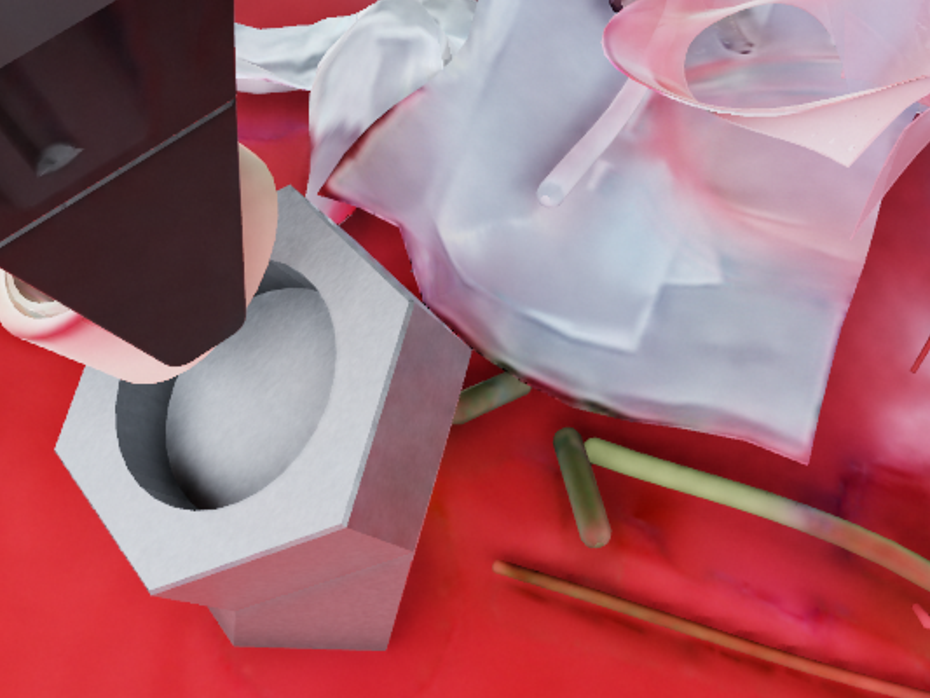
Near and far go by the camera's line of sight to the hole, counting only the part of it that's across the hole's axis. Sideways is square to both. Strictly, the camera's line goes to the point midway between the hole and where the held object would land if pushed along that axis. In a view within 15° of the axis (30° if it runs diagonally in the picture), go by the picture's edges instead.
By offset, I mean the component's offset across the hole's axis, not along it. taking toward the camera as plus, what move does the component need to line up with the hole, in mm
+10.7 mm
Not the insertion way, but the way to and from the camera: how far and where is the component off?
10.7 mm too far from the camera
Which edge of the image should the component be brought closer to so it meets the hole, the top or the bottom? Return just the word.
bottom
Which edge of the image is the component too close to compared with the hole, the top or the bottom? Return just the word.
top
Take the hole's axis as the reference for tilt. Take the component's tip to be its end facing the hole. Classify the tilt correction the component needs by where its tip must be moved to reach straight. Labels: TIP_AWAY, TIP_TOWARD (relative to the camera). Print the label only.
TIP_AWAY
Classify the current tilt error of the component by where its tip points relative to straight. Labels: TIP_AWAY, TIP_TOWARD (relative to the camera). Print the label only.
TIP_TOWARD
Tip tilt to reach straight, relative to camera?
8.2° away from the camera.
